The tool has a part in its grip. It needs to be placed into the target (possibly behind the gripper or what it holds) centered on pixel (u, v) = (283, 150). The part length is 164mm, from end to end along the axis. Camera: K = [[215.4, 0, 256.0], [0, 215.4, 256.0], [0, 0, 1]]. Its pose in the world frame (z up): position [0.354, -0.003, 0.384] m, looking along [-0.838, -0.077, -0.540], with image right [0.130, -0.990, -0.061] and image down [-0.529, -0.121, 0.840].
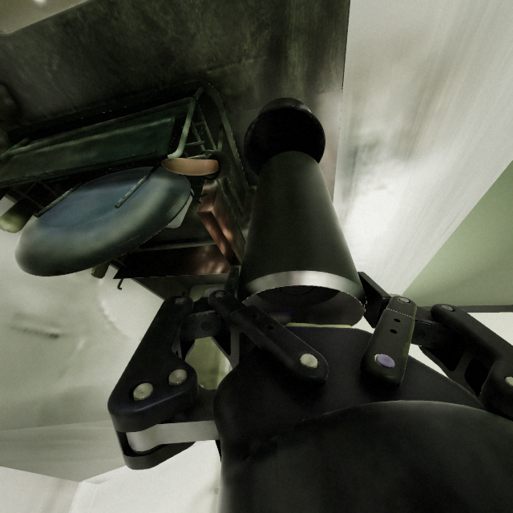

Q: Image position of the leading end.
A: (289, 182)

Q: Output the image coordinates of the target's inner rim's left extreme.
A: (245, 154)

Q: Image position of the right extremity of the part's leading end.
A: (322, 180)

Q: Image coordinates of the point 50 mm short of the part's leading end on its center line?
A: (291, 210)

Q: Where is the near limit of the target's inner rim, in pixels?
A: (281, 108)

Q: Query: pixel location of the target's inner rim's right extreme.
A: (323, 147)

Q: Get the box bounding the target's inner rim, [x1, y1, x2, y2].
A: [245, 108, 322, 182]

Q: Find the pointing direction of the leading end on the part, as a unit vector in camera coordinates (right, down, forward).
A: [0.06, -0.77, 0.64]

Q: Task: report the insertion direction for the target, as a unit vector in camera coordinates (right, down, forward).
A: [0.06, -0.84, 0.54]

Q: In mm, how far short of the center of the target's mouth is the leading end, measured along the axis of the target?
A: 18.0 mm

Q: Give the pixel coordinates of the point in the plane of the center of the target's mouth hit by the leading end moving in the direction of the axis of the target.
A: (289, 172)

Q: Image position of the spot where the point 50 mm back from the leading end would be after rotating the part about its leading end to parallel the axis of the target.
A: (290, 215)

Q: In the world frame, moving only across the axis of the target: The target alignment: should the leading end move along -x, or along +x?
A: +x

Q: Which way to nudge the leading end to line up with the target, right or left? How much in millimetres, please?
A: left, 6.0 mm

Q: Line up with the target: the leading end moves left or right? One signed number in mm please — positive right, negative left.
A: -6.0

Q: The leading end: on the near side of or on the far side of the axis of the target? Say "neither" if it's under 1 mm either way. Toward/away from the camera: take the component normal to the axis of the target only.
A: far side

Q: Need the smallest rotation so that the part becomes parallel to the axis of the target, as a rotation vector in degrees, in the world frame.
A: [1, -7, 0]

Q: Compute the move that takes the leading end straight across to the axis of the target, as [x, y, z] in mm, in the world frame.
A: [24.9, 13.0, 0.0]

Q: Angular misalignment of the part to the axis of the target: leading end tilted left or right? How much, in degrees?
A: left, 1 degree

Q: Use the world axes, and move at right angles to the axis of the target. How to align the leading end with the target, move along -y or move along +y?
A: +y

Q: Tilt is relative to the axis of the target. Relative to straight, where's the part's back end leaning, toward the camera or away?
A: It's leaning toward the camera.

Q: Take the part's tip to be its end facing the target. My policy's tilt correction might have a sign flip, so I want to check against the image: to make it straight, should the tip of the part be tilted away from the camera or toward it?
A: The tip should be tilted toward the camera.
